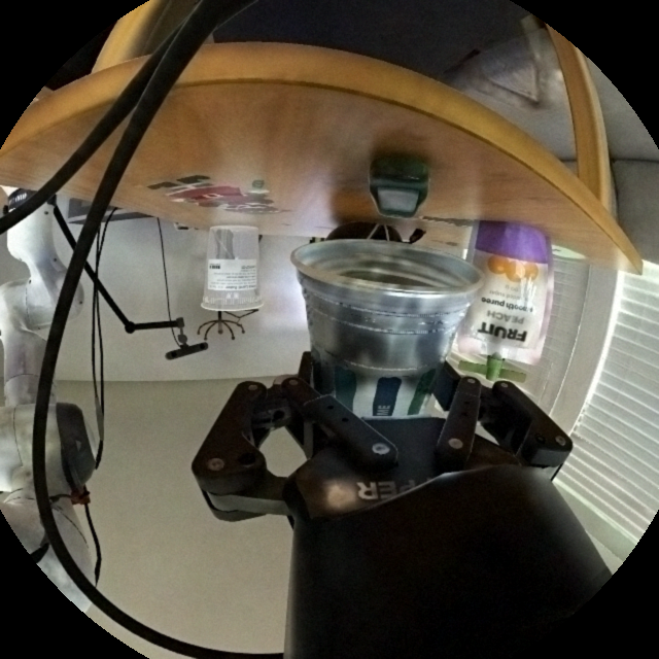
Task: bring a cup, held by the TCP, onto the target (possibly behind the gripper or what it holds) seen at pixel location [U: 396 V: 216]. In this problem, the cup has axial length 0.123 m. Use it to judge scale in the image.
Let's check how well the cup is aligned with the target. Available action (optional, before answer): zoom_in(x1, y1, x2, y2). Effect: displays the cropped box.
zoom_in(190, 130, 530, 470)
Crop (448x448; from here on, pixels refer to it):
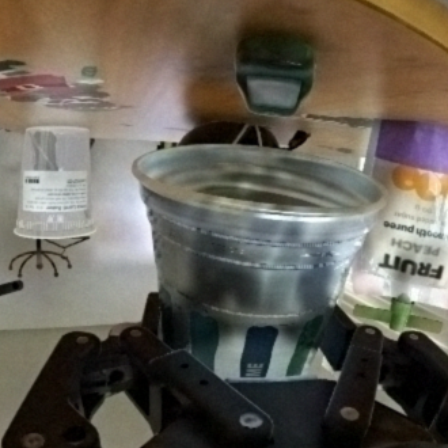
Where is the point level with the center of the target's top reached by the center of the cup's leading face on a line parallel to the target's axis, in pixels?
x=266, y=114
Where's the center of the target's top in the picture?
x=271, y=114
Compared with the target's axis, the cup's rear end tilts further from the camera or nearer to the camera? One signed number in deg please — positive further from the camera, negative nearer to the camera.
13
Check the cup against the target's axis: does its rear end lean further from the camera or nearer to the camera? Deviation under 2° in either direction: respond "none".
further
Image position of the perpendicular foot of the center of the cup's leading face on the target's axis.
x=267, y=165
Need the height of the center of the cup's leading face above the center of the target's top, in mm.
19.3 mm
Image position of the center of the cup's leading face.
x=262, y=164
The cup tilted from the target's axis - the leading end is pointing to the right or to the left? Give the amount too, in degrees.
0°
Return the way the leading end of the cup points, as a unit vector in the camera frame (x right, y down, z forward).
[0.03, -0.87, -0.49]
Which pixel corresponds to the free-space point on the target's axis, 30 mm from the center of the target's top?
x=264, y=193
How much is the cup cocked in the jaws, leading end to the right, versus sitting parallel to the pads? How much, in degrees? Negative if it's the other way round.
0
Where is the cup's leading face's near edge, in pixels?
x=256, y=203
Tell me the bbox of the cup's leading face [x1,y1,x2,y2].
[132, 142, 389, 209]
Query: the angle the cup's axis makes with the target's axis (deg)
13°
